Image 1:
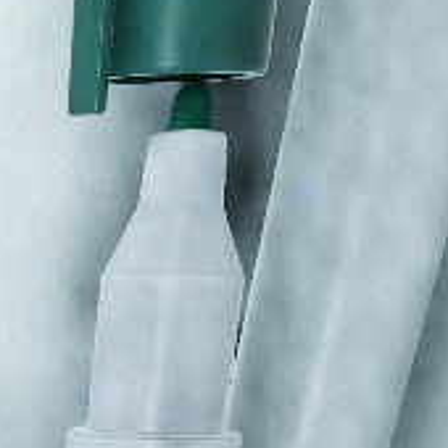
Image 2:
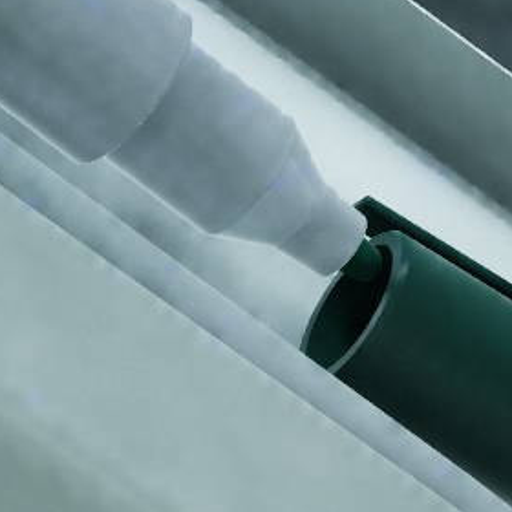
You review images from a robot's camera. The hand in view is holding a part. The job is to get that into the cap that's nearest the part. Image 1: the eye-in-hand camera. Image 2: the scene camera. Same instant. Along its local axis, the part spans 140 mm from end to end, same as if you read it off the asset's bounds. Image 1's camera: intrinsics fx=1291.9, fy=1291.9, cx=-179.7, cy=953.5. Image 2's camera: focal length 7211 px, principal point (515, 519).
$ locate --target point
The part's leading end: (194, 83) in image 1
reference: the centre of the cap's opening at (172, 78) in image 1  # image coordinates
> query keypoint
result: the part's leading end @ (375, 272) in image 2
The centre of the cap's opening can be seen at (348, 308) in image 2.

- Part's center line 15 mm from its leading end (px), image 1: (173, 266)
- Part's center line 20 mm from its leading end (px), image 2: (215, 150)
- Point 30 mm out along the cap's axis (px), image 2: (90, 150)
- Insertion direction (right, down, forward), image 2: [0.80, 0.48, 0.37]
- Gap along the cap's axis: 0.8 mm
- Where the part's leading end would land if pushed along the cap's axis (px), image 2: (382, 276)
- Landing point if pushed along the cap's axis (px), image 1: (195, 74)

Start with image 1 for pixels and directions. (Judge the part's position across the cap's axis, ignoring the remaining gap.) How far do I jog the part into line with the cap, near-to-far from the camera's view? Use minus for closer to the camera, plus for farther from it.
+4.9 mm

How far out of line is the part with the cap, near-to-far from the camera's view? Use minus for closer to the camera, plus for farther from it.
-4.9 mm

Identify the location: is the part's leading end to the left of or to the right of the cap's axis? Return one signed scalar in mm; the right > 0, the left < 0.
2.1

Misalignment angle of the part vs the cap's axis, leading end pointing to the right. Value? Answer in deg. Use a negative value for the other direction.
1

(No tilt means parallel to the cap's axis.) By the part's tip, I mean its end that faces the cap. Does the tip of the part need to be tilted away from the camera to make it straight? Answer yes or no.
no

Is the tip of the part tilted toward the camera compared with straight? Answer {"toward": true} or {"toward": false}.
{"toward": false}

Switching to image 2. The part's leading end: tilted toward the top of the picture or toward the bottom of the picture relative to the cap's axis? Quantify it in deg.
5 degrees down

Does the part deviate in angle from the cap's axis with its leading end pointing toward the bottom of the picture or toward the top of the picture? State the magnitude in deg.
5 degrees down

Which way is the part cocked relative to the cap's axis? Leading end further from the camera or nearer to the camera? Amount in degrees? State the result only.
0 degrees
